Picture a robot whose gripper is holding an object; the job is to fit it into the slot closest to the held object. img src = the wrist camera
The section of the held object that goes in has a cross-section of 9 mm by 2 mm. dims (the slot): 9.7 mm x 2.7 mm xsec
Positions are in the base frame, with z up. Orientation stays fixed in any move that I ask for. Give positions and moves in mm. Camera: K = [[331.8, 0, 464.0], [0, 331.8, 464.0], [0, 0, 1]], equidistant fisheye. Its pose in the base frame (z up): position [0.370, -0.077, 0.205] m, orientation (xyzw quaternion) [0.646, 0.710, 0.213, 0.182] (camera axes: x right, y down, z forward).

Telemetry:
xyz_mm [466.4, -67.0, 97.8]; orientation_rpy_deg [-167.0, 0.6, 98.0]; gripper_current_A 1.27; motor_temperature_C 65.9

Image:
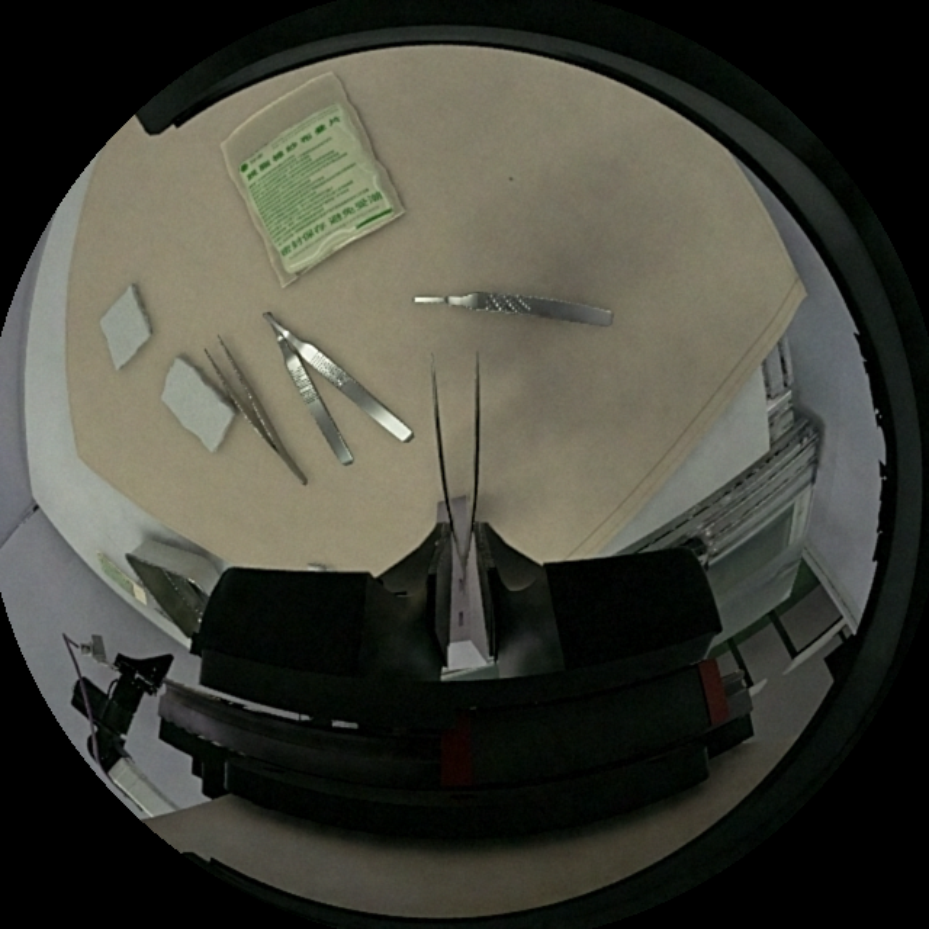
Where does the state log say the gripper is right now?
[466.4, -67.0, 97.8]
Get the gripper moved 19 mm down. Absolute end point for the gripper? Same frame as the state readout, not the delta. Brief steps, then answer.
Now at [466.4, -67.0, 97.8]
Move by [0.0, 0.0, -19.0]
x: 466.4 + 0.0 = 466.4
y: -67.0 + 0.0 = -67.0
z: 97.8 - 19.0 = 78.8
Final answer: [466.4, -67.0, 78.8]
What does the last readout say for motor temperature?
65.9 C
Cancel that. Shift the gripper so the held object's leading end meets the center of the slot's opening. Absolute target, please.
[468.9, -69.1, 91.0]
